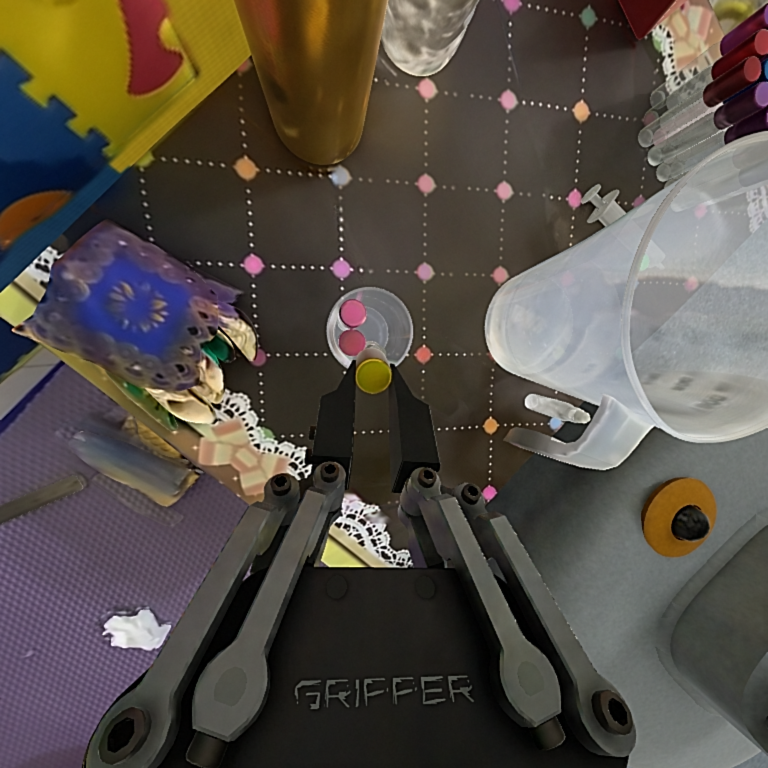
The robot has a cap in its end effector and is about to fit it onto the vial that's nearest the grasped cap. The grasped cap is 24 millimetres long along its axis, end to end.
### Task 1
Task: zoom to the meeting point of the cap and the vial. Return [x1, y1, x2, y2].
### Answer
[320, 320, 420, 420]
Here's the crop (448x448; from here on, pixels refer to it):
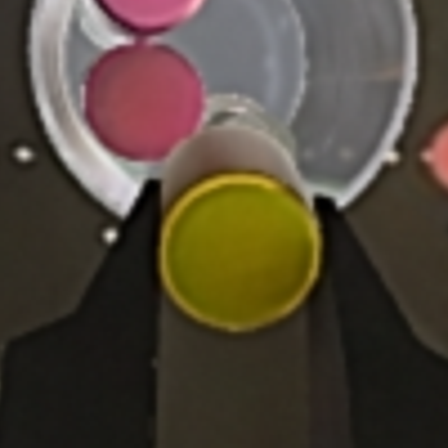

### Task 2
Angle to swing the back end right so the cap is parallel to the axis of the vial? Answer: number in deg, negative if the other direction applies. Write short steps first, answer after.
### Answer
Leading end at (229, 196)
20 mm back along its center line: (238, 244)
If it were straight, that would be at (253, 211)
The difference has a component of 14.6 px left
At about 9.74 px/mm, that's 14.6 / 9.74 = 1.5 mm
Its back end leans asin(1.5 / 20) = 4° that way, so its leading end points right
Final answer: 4

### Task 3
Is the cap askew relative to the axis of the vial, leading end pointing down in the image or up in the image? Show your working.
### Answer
Leading end at (229, 196)
20 mm back along its center line: (238, 244)
If it were straight, that would be at (253, 211)
The difference has a component of 33.0 px down in the image
At about 9.78 px/mm, that's 33.0 / 9.78 = 3.4 mm
Its back end leans asin(3.4 / 20) = 10° that way, so its leading end points up in the image
Final answer: Up

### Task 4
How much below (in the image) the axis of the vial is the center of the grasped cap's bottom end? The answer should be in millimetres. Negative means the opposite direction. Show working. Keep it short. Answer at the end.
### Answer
Leading end at (229, 196), vial at (253, 155)
Gap along the axis ≈ 33.9 mm
Pushed straight on, it lands at (199, 177)
Its miss has a component of 21.0 px down in the image
Scale that way ≈ 7.14 px/mm
Offset = 21.0 / 7.14 = 2.9 mm
Final answer: 2.9

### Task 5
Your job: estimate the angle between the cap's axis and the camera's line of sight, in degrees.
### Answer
14°

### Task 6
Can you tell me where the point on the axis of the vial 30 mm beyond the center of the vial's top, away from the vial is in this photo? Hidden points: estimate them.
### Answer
(289, 168)

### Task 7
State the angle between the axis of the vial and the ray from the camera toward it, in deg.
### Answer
9°

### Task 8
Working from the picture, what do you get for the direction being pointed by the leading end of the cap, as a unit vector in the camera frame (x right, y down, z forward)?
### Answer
[-0.09, -0.31, 0.95]
